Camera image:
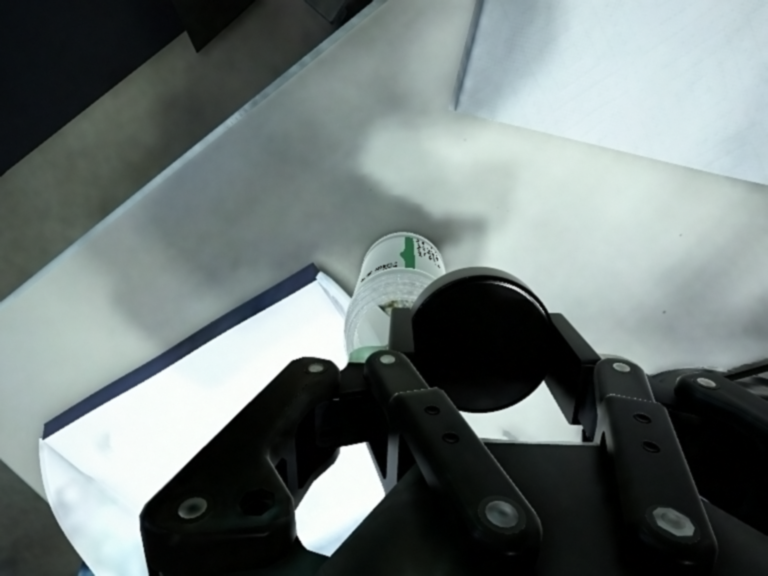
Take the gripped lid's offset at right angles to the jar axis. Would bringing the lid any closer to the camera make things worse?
Yes

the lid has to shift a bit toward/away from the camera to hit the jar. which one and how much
away, 3.9 mm

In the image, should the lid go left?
Yes

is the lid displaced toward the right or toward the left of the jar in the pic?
toward the right

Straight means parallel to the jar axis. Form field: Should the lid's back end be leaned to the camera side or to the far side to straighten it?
The back end should be leaned 3° to the far side.

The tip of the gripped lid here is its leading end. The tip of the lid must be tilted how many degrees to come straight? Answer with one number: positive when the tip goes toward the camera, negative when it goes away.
+3°
